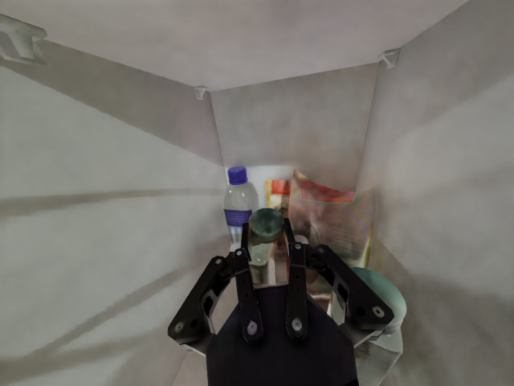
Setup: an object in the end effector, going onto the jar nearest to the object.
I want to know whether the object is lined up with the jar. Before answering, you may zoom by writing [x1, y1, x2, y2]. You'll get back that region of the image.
[210, 170, 320, 280]
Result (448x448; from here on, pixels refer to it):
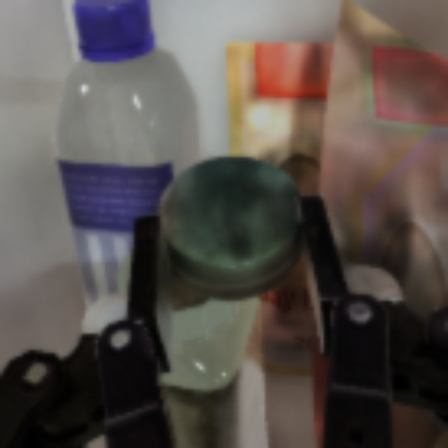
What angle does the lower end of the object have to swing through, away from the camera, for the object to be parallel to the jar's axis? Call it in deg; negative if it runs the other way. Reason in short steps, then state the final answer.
Lower end at x=232, y=239
10 mm back along its center line: x=230, y=217
If it were straight, that would be at x=229, y=213
The difference has a component of 4.1 px toward the camera
At about 1.97 px/mm, that's 4.1 / 1.97 = 2.1 mm
Its tail end leans asin(2.1 / 10) = 12° that way, so its lower end points away from the camera
So: -12
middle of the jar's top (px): x=175, y=270
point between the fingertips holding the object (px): x=231, y=229
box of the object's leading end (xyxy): [162, 187, 302, 301]
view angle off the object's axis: 40 degrees
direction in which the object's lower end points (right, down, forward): [0.10, 0.79, 0.60]
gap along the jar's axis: 10.1 mm
